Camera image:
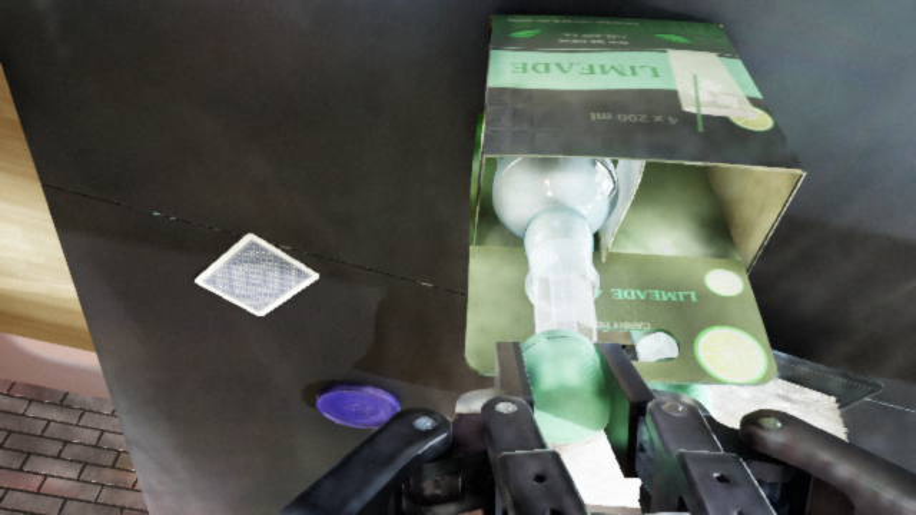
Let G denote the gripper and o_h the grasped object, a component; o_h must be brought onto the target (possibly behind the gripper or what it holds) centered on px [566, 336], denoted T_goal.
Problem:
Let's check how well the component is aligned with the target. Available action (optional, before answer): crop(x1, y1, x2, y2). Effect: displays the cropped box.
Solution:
crop(490, 280, 660, 450)
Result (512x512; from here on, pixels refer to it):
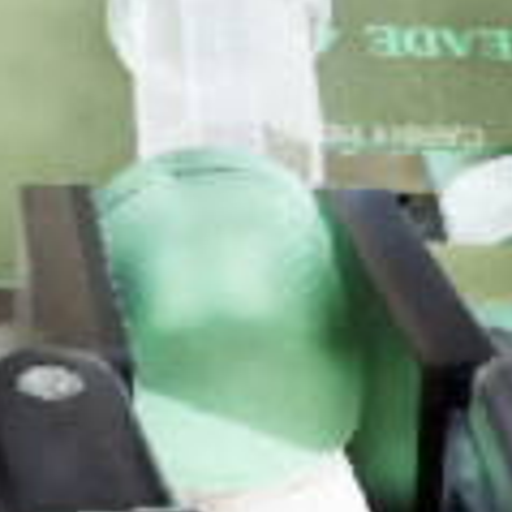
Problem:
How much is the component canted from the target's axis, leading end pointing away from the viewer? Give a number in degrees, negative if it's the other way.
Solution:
+13
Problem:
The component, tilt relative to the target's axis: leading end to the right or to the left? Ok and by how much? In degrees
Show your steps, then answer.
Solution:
Leading end at (198, 235)
20 mm back along its center line: (229, 389)
If it were straight, that would be at (210, 418)
The difference has a component of 20.9 px to the right
At about 10.8 px/mm, that's 20.9 / 10.8 = 1.9 mm
Its tail end leans asin(1.9 / 20) = 5° that way, so its leading end points to the left
Answer: 5° left
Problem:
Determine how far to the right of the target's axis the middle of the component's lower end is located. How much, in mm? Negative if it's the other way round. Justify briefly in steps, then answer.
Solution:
Leading end at (198, 235), target at (230, 167)
Gap along the axis ≈ 8.1 mm
Pushed straight on, it lands at (193, 168)
Its miss has a component of 36.9 px to the left
Scale that way ≈ 9.54 px/mm
Offset = 36.9 / 9.54 = 3.9 mm
Answer: -3.9
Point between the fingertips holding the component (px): (197, 273)
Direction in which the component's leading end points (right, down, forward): [0.01, -0.56, 0.83]
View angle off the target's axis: 57°
